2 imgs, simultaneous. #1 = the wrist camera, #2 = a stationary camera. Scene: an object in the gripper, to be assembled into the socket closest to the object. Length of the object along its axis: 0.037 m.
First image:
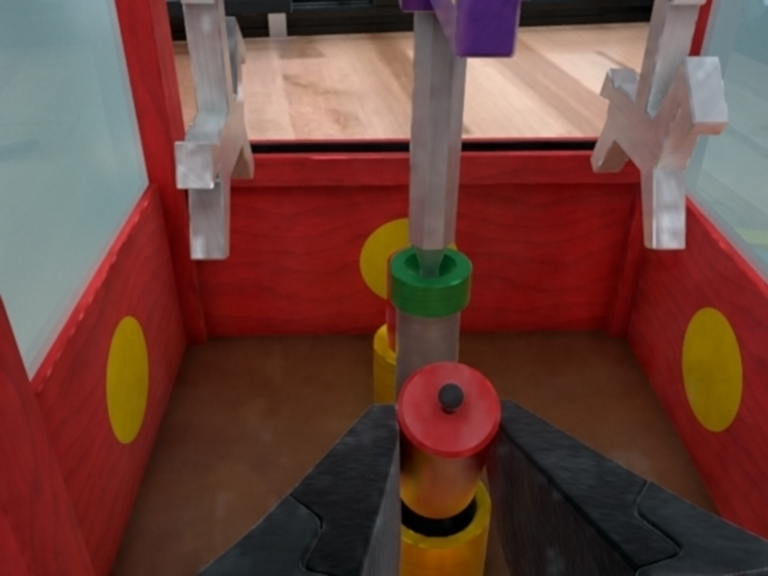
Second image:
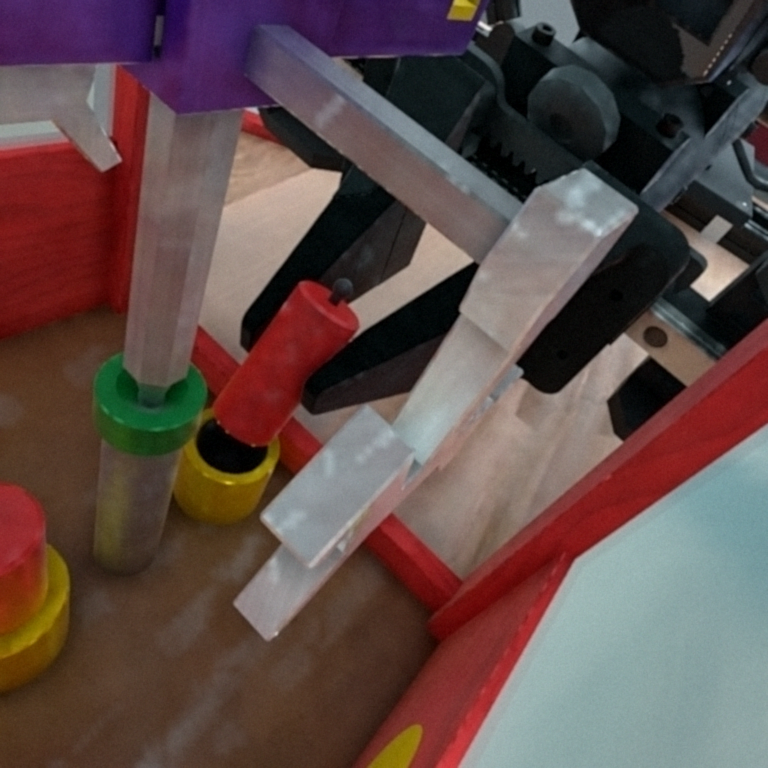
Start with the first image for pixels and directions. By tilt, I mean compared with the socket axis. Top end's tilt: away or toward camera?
toward
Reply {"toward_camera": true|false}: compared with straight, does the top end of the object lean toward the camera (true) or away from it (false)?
{"toward_camera": true}
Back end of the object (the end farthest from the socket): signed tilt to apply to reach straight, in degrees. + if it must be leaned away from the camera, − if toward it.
26°
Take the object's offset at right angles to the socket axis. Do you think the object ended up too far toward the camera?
Yes
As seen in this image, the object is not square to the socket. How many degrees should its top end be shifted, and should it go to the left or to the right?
2 degrees, to the left
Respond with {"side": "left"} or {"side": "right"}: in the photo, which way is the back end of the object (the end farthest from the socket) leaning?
{"side": "right"}
